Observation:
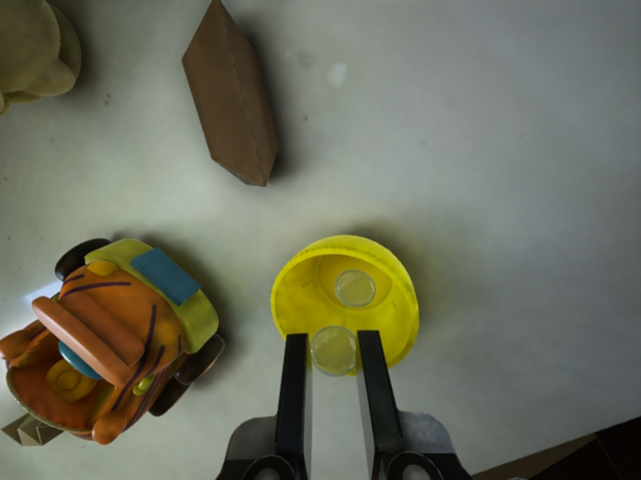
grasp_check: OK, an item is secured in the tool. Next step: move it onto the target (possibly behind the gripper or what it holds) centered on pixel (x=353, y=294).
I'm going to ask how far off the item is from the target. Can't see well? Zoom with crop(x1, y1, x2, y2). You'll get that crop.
crop(270, 230, 410, 370)
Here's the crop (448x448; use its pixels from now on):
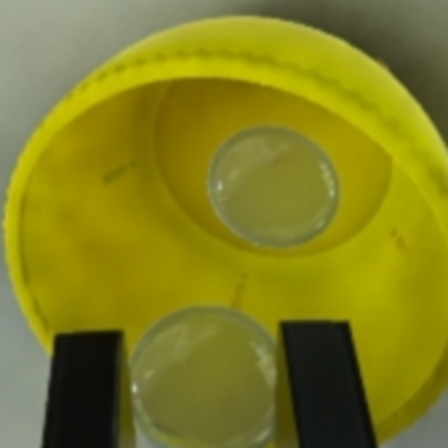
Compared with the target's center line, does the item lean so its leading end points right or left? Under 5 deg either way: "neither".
Left
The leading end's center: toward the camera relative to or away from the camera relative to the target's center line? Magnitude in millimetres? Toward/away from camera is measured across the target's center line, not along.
Away, 3.6 mm
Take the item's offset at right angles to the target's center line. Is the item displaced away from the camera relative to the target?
Yes
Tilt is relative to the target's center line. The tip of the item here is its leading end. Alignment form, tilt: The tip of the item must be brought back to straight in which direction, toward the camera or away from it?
The tip must be brought back 9° toward the camera.
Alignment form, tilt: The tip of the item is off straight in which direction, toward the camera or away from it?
The tip is off straight by 9° away from the camera.
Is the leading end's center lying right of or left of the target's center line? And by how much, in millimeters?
Left, 0.6 mm
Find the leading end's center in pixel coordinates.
x=207, y=374
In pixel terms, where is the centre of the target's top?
x=267, y=204
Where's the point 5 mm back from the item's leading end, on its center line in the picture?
x=209, y=401
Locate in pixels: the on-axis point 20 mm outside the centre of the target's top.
x=241, y=286
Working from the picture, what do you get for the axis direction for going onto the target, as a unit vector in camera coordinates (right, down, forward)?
[0.26, -0.35, 0.90]
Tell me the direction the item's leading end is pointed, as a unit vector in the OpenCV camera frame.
[0.02, -0.26, 0.97]
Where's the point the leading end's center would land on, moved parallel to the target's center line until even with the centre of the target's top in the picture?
x=256, y=223
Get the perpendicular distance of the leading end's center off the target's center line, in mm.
3.7 mm
